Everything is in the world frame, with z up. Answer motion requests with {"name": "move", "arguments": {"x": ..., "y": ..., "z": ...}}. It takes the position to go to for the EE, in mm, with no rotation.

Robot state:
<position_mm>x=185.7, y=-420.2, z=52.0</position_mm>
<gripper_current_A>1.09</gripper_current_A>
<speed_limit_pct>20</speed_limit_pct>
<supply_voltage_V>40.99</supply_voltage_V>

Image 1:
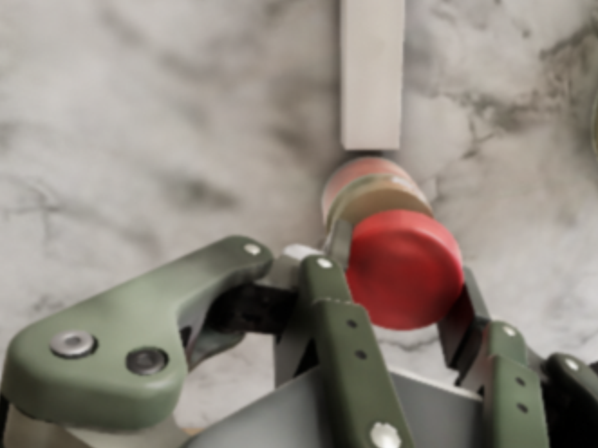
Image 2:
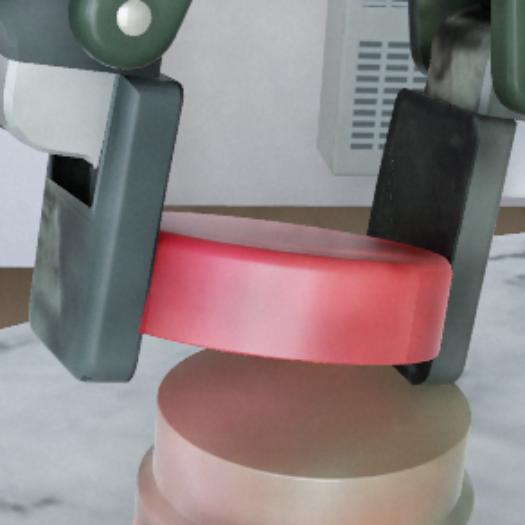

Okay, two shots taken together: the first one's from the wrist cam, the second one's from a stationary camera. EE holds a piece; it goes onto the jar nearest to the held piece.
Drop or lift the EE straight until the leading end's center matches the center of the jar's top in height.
{"name": "move", "arguments": {"x": 185.7, "y": -420.2, "z": 43.0}}
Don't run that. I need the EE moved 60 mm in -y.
{"name": "move", "arguments": {"x": 185.7, "y": -480.2, "z": 52.0}}
